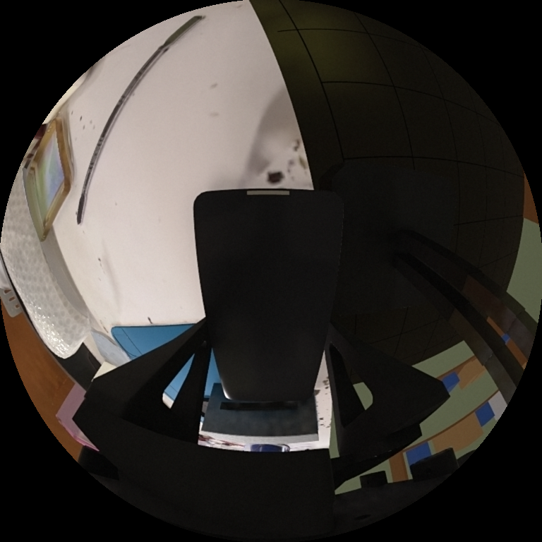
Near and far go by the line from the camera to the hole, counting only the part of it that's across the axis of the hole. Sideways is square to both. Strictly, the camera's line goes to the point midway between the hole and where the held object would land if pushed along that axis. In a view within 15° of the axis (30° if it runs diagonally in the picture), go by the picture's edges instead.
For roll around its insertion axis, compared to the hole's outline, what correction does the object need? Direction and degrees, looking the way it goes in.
Clockwise 4°

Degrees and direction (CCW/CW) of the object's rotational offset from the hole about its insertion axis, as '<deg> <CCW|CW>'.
4 CCW

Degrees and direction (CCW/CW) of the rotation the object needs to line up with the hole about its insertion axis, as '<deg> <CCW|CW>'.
4 CW

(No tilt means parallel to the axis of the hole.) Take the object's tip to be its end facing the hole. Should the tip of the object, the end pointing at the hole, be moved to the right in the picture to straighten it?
Yes

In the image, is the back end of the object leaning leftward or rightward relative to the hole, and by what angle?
Rightward, 15°

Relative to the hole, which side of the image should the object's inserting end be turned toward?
Right

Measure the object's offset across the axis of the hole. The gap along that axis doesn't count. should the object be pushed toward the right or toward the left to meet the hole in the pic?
toward the left

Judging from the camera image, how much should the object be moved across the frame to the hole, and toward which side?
12.4 mm toward the left

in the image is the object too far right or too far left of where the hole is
too far right
